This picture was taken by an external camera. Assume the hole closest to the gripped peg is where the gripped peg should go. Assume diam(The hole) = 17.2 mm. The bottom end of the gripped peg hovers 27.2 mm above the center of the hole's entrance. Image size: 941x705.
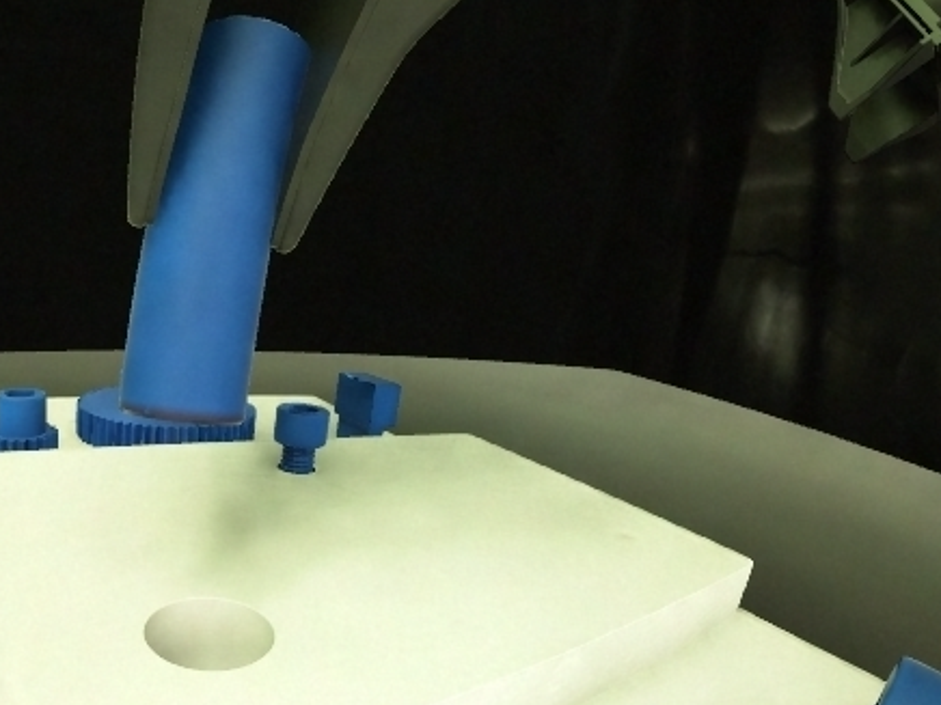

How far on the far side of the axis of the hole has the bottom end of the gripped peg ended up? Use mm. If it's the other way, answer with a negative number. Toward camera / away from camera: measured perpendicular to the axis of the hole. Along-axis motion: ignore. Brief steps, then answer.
Leading end at [181, 416], hole at [209, 630]
Gap along the axis ≈ 27.2 mm
Pushed straight in, it lands at [176, 610]
Its miss has a component of 18.7 px to the far side
Scale that way ≈ 3.99 px/mm
Offset = 18.7 / 3.99 = 4.7 mm
=> 4.7
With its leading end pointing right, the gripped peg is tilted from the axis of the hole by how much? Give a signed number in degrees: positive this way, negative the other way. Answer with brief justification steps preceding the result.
Leading end at [181, 416]
30 mm back along its center line: [220, 176]
If it were straight, that would be at [209, 166]
The difference has a component of 11.9 px right
At about 8.25 px/mm, that's 11.9 / 8.25 = 1.4 mm
Its top leans asin(1.4 / 30) = 3° that way, so its leading end points left
=> -3
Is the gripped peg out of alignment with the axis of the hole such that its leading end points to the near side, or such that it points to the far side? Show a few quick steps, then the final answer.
If it were straight, the gripped peg would be seen about 76° from end-on
It's seen about 85° from end-on
Its top leans 85 - 76 = 9° to the far side, so its leading end points to the near side
=> near side
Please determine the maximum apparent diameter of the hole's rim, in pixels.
130
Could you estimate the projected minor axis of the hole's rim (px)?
72
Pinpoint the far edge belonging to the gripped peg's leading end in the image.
[182, 411]
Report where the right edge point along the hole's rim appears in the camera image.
[274, 631]
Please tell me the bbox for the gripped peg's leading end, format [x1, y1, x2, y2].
[118, 408, 243, 426]
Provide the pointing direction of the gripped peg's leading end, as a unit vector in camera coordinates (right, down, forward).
[-0.15, 0.98, 0.11]
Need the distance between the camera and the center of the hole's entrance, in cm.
8.4 cm
